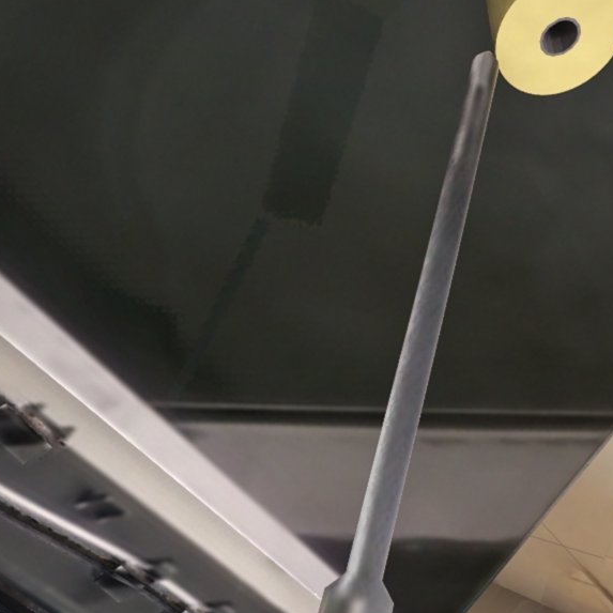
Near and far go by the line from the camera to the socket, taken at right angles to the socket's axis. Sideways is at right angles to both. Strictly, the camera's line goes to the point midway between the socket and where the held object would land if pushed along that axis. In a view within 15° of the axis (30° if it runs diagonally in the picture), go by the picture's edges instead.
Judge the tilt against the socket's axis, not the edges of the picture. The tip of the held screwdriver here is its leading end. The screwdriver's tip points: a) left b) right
b
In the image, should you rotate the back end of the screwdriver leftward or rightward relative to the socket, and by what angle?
Rightward, 14°
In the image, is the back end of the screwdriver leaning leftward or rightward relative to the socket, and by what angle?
Leftward, 14°
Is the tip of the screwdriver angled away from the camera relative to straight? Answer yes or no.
yes
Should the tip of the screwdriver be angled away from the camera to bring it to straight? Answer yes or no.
no
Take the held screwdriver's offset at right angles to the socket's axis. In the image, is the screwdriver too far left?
Yes
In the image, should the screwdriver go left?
No
